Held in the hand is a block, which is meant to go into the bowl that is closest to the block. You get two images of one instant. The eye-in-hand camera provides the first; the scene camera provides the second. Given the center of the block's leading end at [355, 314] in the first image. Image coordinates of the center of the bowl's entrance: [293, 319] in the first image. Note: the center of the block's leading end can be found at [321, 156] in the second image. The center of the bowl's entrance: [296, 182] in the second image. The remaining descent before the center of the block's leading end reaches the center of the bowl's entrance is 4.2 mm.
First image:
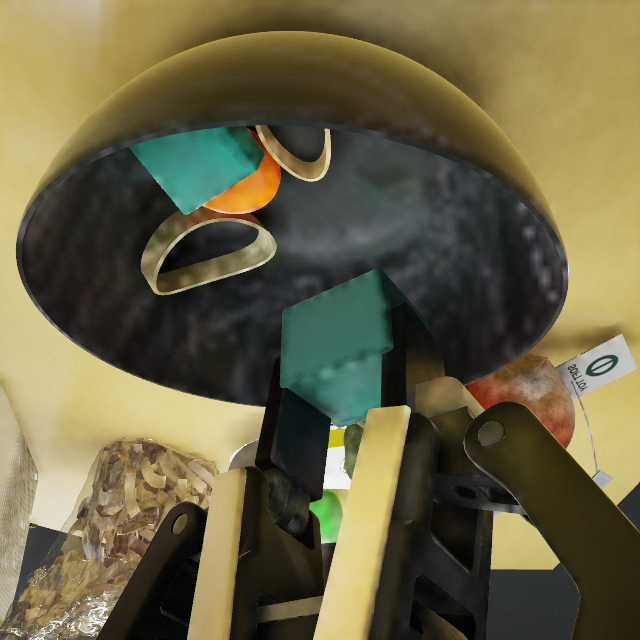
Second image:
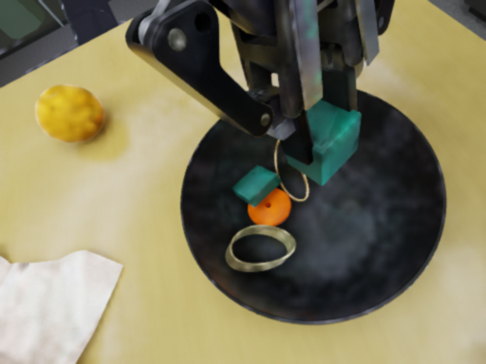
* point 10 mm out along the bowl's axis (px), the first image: [292, 346]
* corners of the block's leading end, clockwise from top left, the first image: [279, 309], [379, 264], [430, 318], [335, 354]
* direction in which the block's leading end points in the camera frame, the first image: [0.03, -0.80, 0.60]
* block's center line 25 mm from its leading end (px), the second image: [320, 131]
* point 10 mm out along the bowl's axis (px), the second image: [295, 175]
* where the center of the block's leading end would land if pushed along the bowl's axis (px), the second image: [321, 159]
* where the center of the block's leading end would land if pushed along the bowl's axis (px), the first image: [355, 302]
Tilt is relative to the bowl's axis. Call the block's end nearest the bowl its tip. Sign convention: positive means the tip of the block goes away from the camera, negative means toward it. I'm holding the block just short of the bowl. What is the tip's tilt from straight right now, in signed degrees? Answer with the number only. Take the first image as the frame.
8
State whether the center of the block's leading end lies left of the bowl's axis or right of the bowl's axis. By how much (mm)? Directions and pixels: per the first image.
right, 20 mm
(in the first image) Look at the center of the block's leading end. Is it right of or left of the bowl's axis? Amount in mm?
right, 20 mm
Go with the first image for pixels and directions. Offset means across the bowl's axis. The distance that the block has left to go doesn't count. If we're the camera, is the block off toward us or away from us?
toward us
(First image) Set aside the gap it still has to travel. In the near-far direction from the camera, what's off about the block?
It's too near the camera.
